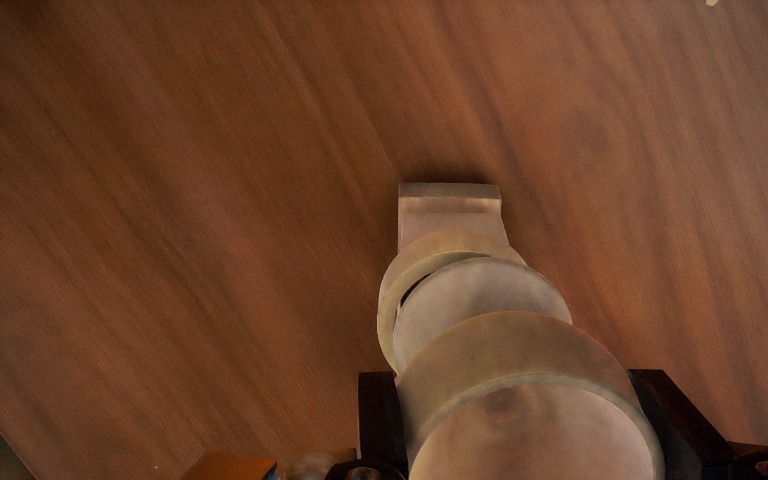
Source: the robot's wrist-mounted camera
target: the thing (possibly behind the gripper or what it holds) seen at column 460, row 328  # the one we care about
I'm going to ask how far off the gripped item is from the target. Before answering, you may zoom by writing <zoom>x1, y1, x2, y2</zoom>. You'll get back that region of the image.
<zoom>270, 20, 730, 480</zoom>
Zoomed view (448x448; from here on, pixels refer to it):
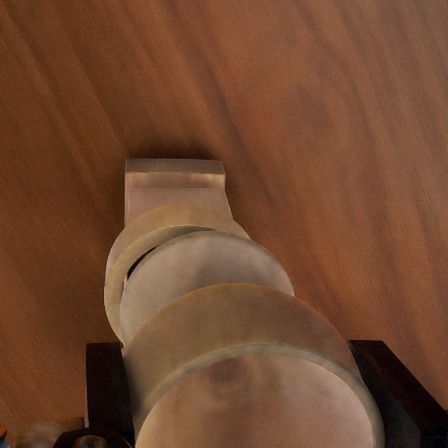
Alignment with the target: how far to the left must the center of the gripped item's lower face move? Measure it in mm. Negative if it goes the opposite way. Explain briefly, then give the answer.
Leading end at (205,309), target at (185,300)
Gap along the axis ≈ 7.5 mm
Pushed straight on, it lands at (203,294)
Its miss has a component of 18.3 px to the right
Scale that way ≈ 4.04 px/mm
Offset = 18.3 / 4.04 = 4.5 mm
Final answer: +4.5
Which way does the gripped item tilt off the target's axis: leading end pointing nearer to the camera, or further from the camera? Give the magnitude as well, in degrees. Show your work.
If it were straight, the gripped item would be seen about 29° from end-on
It's seen about 29° from end-on
Its tail end leans 29 - 29 = 0°
Final answer: 0°
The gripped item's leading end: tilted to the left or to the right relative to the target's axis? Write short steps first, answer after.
Leading end at (205,309)
50 mm back along its center line: (246,434)
If it were straight, that would be at (227,439)
The difference has a component of 19.5 px to the right
At about 5.5 px/mm, that's 19.5 / 5.5 = 3.5 mm
Its tail end leans asin(3.5 / 50) = 4° that way, so its leading end points to the left
Final answer: left
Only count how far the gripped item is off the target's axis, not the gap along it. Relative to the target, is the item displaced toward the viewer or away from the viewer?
Toward the viewer
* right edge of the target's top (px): (268,289)
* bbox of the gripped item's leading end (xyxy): [119, 229, 291, 383]
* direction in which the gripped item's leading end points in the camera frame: [-0.04, -0.35, 0.93]
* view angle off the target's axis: 28°
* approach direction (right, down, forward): [0.03, -0.37, 0.93]
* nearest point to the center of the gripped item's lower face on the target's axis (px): (187,314)
